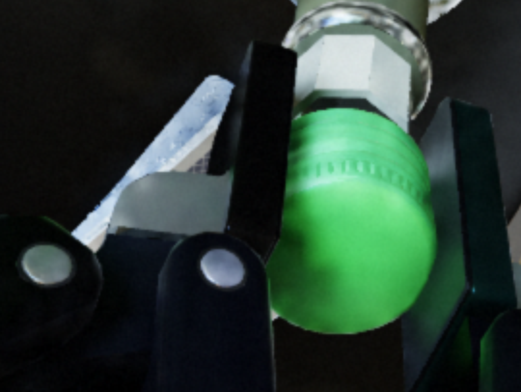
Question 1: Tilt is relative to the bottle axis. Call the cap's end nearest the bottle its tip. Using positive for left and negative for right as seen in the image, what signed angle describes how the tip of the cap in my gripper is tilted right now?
7°
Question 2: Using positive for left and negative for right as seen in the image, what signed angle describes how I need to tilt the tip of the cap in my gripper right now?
-7°
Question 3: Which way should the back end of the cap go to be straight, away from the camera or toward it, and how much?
Away from the camera, 5 degrees.
